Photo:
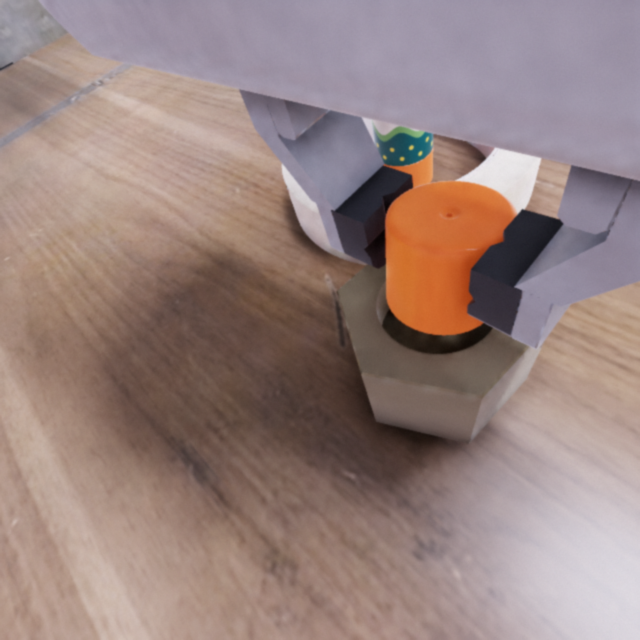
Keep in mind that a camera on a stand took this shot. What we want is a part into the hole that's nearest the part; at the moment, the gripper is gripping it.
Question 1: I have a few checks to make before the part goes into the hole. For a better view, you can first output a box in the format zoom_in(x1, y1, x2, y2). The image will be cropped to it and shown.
zoom_in(280, 160, 550, 430)
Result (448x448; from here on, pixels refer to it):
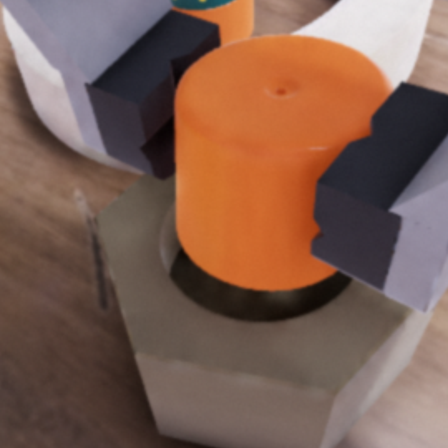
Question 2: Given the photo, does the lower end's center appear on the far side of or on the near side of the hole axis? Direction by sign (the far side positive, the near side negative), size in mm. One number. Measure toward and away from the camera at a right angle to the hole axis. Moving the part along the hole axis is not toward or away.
-3
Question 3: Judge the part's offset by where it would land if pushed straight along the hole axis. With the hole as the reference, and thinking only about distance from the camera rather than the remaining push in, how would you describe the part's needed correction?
Further from the camera
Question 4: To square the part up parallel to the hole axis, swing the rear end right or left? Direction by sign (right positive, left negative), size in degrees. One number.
-3
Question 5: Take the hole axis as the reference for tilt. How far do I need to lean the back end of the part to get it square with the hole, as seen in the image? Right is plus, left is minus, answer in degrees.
-3°
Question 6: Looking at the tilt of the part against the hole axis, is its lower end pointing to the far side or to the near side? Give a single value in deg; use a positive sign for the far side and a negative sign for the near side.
-8
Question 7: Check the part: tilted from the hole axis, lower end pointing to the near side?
Yes
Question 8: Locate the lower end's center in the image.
(264, 223)
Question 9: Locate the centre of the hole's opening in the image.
(257, 235)
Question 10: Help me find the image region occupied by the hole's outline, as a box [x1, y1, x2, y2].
[159, 162, 363, 321]
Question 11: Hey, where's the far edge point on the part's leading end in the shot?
(265, 166)
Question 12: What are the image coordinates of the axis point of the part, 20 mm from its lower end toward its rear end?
(278, 114)
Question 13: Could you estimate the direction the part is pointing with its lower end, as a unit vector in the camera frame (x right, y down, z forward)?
[0.14, 0.66, 0.74]
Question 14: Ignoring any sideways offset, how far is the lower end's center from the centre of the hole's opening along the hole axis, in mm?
8 mm
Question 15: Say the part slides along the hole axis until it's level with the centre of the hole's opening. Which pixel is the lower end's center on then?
(263, 252)
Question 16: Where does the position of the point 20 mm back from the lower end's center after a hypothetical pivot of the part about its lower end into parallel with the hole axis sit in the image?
(268, 129)
